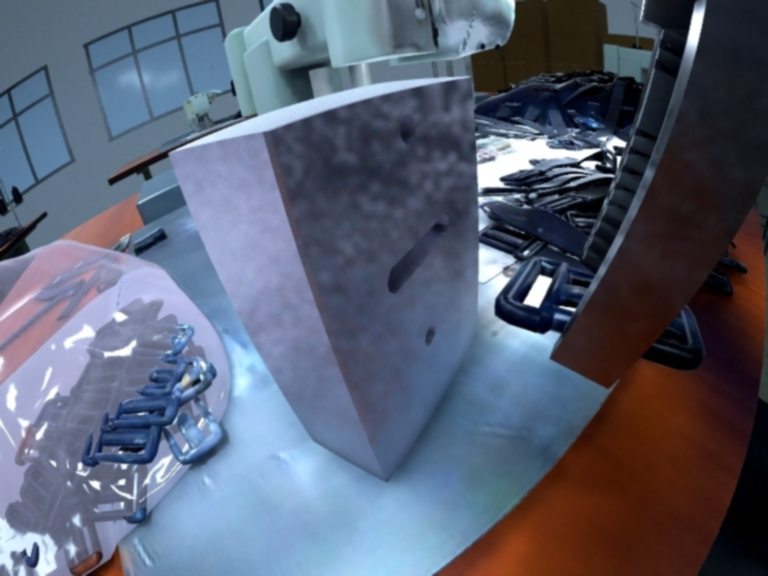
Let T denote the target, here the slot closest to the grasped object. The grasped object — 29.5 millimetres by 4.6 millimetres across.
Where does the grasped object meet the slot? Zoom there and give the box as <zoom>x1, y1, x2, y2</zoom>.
<zoom>328, 90, 768, 530</zoom>
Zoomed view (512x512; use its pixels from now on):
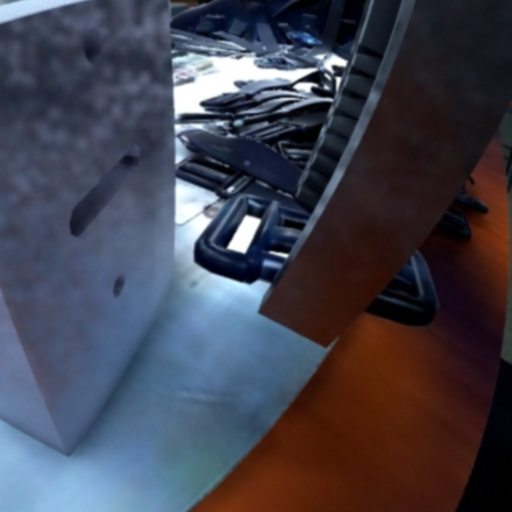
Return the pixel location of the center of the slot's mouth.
(110, 185)
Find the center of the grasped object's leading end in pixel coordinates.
(212, 222)
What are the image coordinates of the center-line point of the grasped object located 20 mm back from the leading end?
(315, 251)
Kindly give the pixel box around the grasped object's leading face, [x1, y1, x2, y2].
[187, 193, 230, 260]
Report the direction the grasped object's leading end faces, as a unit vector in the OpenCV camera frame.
[-0.81, -0.26, 0.53]
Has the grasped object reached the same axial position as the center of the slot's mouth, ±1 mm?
No
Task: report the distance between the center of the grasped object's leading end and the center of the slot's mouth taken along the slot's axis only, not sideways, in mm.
22.0 mm
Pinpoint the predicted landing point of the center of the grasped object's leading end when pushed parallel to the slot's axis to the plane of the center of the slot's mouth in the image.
(108, 199)
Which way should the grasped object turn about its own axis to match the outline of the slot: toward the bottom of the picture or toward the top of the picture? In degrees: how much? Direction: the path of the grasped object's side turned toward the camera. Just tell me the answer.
Down, 11°
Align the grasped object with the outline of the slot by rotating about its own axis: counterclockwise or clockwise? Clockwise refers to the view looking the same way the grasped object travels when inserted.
Counterclockwise
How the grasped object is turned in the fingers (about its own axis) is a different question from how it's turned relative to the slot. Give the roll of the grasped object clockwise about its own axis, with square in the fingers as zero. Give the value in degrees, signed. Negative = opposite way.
12
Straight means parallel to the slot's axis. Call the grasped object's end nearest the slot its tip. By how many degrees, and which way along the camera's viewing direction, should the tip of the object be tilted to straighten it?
2° toward the camera
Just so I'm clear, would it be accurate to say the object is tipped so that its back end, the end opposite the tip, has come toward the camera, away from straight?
Yes
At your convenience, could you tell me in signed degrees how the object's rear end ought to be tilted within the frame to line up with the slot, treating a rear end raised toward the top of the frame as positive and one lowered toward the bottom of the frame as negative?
+2°
